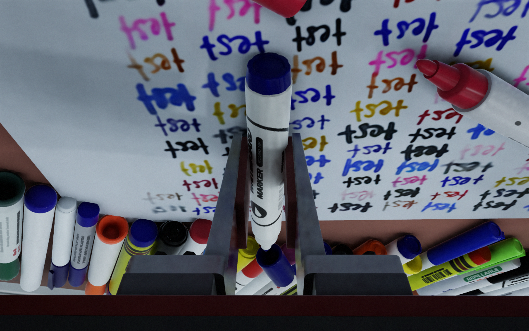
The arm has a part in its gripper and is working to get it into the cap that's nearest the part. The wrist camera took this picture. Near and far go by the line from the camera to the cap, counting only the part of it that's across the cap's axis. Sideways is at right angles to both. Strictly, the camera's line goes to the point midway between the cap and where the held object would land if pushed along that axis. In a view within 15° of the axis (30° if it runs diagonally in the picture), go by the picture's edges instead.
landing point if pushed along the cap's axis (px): (268, 254)
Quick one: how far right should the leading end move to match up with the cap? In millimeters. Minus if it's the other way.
-0.1
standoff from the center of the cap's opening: 5.3 mm
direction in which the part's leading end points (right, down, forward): [0.00, 0.62, 0.79]
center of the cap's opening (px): (268, 254)
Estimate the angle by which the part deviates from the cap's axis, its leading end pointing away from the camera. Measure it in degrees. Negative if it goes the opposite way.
10
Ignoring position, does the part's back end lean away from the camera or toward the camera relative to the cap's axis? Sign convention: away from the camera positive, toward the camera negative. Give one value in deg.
-10
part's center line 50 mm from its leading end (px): (266, 204)
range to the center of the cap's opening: 24.9 cm
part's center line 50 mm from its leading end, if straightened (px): (235, 205)
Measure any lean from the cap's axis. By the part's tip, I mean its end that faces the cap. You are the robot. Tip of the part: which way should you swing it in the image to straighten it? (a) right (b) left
a
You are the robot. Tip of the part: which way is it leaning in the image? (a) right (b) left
b
